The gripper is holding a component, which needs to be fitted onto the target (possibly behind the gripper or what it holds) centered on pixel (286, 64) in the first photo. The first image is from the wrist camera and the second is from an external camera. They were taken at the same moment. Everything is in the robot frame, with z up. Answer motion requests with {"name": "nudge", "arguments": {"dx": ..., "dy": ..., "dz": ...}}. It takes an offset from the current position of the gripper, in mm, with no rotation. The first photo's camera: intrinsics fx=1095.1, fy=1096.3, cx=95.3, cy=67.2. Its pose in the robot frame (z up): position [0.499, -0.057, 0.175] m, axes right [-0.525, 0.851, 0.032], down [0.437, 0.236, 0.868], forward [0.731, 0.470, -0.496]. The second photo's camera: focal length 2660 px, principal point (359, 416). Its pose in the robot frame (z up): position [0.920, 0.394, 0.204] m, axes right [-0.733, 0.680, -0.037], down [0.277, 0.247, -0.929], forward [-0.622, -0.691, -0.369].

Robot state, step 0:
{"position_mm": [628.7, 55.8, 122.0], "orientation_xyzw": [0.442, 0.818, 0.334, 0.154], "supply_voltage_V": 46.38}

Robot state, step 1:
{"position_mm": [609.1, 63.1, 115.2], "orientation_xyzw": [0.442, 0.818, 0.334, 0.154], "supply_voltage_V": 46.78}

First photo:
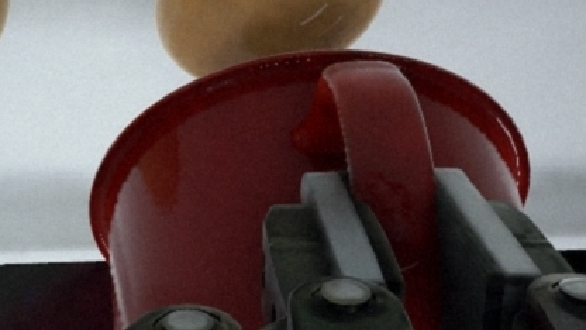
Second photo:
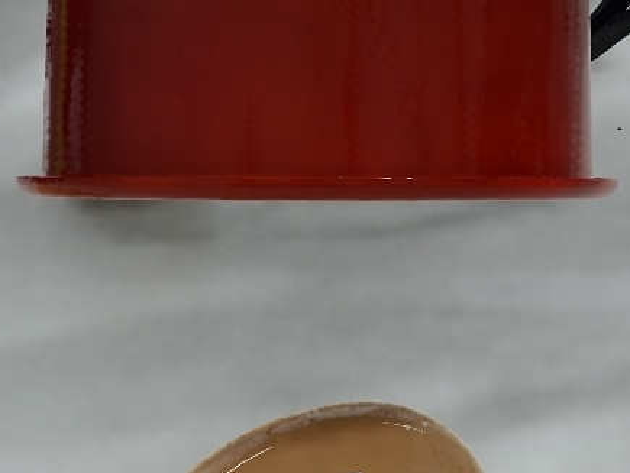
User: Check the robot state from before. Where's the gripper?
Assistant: [609.1, 63.1, 115.2]

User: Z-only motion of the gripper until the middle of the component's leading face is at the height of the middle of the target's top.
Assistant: {"name": "nudge", "arguments": {"dx": 0.0, "dy": 0.0, "dz": -34.9}}

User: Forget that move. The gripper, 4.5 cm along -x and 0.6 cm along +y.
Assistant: {"name": "nudge", "arguments": {"dx": -45.0, "dy": 6.0, "dz": 0.0}}

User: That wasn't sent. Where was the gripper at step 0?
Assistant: [628.7, 55.8, 122.0]
